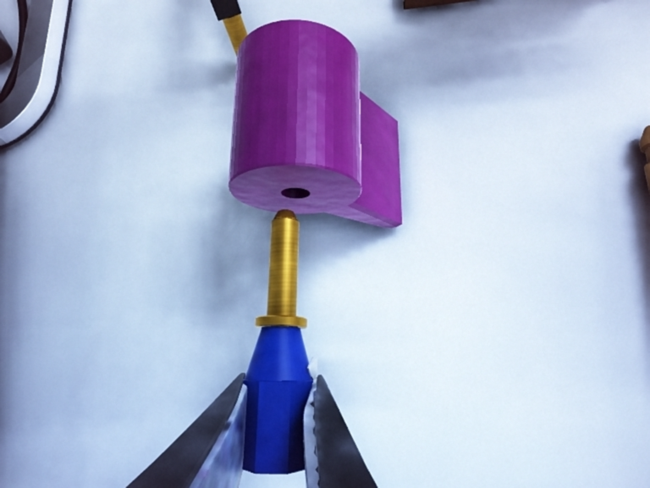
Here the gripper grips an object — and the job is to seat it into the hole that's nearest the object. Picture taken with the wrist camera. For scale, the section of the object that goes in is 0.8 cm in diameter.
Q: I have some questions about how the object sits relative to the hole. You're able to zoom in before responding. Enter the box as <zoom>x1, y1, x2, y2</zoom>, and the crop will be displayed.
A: <zoom>210, 150, 380, 320</zoom>
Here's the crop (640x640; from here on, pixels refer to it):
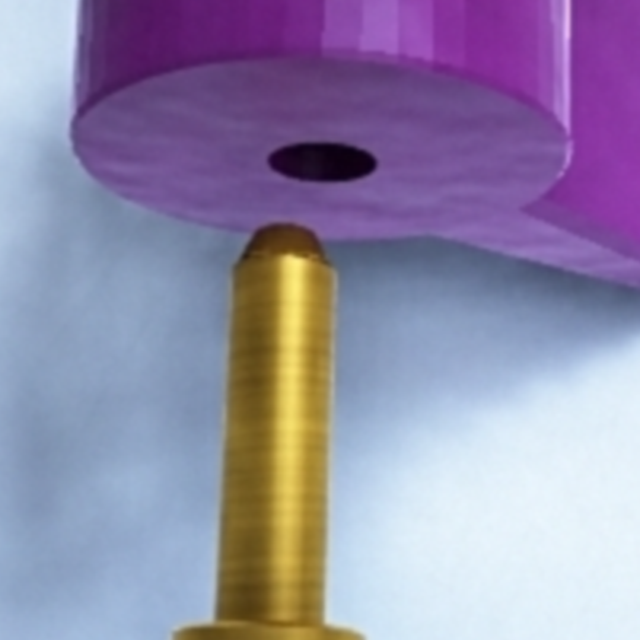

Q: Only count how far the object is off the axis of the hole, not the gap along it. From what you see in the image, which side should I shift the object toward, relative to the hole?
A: The right

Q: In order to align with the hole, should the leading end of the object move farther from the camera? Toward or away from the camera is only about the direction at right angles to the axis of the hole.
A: Yes

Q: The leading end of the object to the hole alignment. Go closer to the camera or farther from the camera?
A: Farther
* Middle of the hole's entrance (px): (322, 163)
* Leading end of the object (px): (285, 232)
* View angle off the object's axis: 69.8°
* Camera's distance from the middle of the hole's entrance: 12.3 cm
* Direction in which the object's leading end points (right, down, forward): [0.01, -0.96, 0.27]
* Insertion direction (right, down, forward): [0.00, -0.97, 0.25]
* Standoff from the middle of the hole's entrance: 0.0065 m
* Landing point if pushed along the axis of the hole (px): (287, 153)
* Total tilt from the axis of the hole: 1.6°
